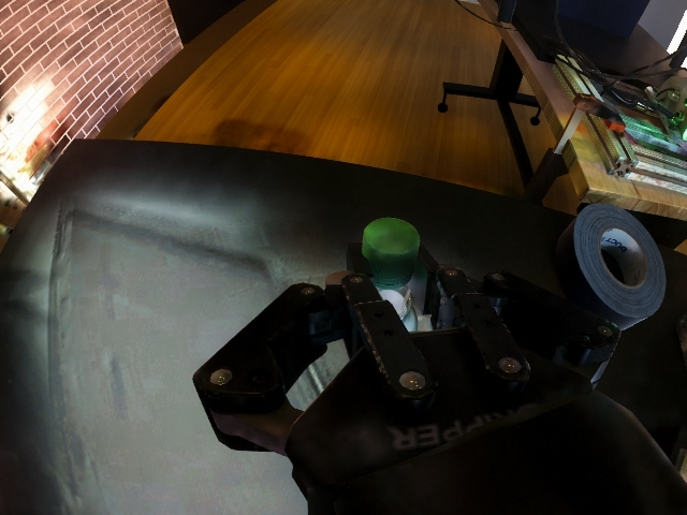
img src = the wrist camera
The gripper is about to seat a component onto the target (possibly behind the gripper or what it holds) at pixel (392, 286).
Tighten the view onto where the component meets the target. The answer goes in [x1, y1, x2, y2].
[310, 210, 420, 320]
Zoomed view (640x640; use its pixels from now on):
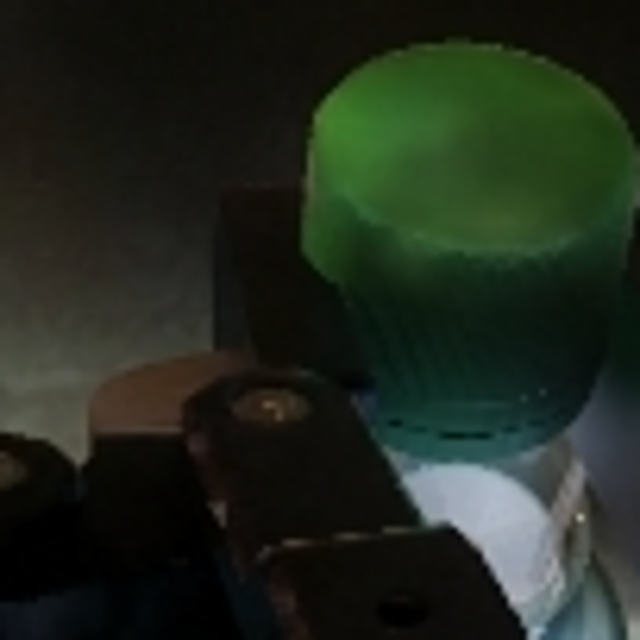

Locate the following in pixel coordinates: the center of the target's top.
(481, 444)

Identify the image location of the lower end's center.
(449, 348)

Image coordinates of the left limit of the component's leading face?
(301, 322)

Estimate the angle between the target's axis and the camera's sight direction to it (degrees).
24

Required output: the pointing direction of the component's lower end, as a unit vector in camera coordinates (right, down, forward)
[0.00, 0.70, 0.72]

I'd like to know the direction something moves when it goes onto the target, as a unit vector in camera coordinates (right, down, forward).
[0.05, 0.47, 0.88]

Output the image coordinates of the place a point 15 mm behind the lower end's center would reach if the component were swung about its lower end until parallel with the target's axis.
(462, 261)

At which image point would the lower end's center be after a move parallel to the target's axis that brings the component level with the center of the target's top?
(434, 440)

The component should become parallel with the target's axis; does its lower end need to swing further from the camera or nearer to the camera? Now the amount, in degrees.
17 degrees further

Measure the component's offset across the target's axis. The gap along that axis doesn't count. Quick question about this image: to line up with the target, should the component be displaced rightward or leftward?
It should be displaced rightward.

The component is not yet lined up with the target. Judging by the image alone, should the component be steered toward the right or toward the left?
Toward the right
